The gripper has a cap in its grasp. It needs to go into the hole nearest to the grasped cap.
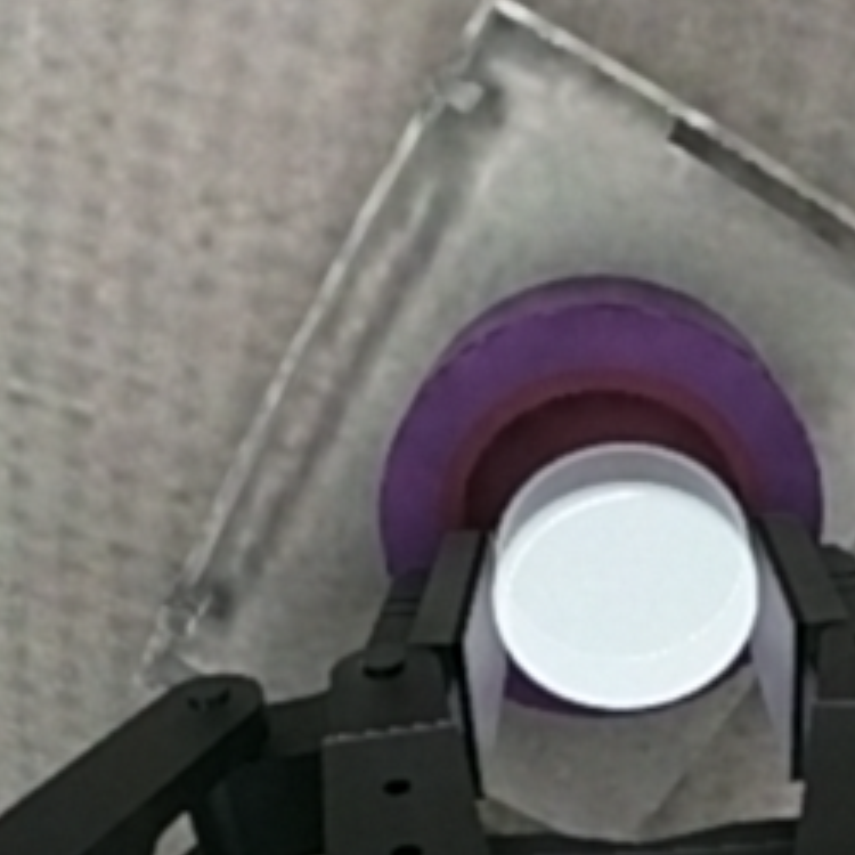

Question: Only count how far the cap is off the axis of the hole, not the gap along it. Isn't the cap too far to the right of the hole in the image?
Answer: Yes
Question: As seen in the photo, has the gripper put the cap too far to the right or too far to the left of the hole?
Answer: It has put it too far to the right.
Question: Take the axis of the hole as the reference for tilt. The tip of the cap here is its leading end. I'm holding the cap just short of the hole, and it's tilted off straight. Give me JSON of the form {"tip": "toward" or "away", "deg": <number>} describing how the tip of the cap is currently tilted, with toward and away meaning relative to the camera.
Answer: {"tip": "toward", "deg": 6}
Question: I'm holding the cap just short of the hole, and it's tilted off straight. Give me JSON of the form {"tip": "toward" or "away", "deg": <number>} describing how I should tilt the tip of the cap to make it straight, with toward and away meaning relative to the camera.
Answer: {"tip": "away", "deg": 6}
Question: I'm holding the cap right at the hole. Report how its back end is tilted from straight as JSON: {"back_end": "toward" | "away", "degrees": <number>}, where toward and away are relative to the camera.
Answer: {"back_end": "away", "degrees": 6}
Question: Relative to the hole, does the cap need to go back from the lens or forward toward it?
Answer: Forward toward the lens, 3.4 mm.
